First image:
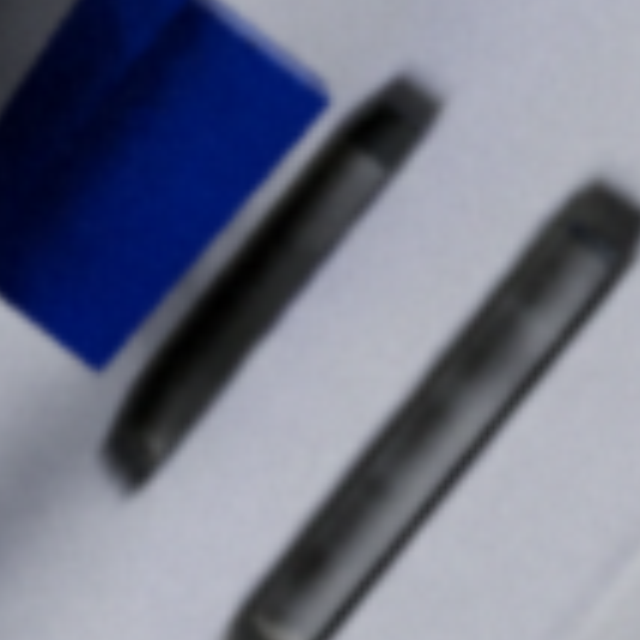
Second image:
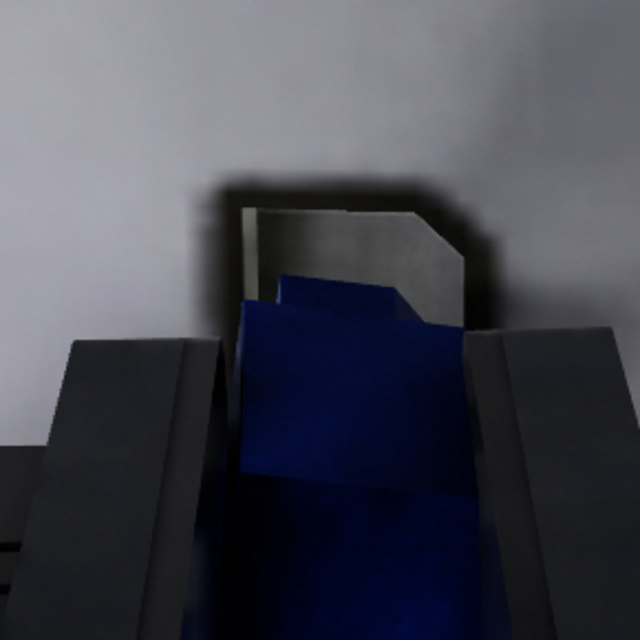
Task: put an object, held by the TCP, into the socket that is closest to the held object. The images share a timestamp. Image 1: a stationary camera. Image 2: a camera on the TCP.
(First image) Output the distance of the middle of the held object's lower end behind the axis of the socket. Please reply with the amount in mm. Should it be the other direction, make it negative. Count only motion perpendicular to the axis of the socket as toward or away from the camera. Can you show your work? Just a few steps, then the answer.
The first image: leading end at (213, 223), socket at (263, 276)
The second image: leading end at (335, 431), socket at (353, 390)
Let g be the gap along the axis, d the offset away from the first image's camera, and s the offset downward in the first image
s ≈ -0.5 mm
In the first image it looks 3.4 mm out along the axis: 0.97 g + 0.24 d = 3.4
In the second image it looks -0.7 mm across the axis (right is positive): 0.99 d - 0.12 s = -0.7
Solving: g = 3.7 mm, d = -0.8 mm
Answer: -0.8

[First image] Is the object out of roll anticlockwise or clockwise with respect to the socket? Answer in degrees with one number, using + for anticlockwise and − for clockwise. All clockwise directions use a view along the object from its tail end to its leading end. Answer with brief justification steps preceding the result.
Across its leading end, its midline runs from (101, 356) to (327, 87)
Matched to the socket, that would run from (102, 361) to (325, 84)
So it's rolled about 8° clockwise
Answer: -8

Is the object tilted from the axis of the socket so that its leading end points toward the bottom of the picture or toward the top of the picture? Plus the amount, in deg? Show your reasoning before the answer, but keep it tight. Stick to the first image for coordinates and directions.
Leading end at (213, 223)
10 mm back along its center line: (47, 90)
If it were straight, that would be at (48, 93)
The difference has a component of 1.5 px toward the top of the picture
At about 21.52 px/mm, that's 1.5 / 21.52 = 0.1 mm
Its tail end leans asin(0.1 / 10) = 1° that way, so its leading end points toward the bottom of the picture
Answer: down, 1°

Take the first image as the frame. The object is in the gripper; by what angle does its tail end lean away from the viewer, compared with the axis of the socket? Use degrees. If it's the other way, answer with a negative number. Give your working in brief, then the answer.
If it were straight, the object would be seen about 77° from end-on
It's seen about 81° from end-on
Its tail end leans 81 - 77 = 4° away from the viewer, so its leading end points toward the viewer
Answer: 4
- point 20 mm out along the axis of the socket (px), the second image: (332, 583)
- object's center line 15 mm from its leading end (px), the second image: (341, 580)
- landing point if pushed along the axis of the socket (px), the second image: (339, 399)
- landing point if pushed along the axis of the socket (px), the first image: (273, 270)

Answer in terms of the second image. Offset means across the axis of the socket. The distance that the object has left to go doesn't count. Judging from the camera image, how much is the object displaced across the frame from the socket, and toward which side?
0.7 mm toward the left

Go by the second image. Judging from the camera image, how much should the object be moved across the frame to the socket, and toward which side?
0.7 mm toward the right

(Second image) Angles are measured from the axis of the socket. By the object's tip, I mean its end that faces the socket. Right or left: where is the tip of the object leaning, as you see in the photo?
left

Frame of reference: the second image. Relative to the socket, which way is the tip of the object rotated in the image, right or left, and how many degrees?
Left, 4 degrees

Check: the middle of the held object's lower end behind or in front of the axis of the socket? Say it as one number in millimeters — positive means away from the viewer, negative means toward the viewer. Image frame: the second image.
0.6

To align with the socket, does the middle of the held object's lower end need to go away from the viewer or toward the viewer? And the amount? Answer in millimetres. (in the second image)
toward, 0.6 mm
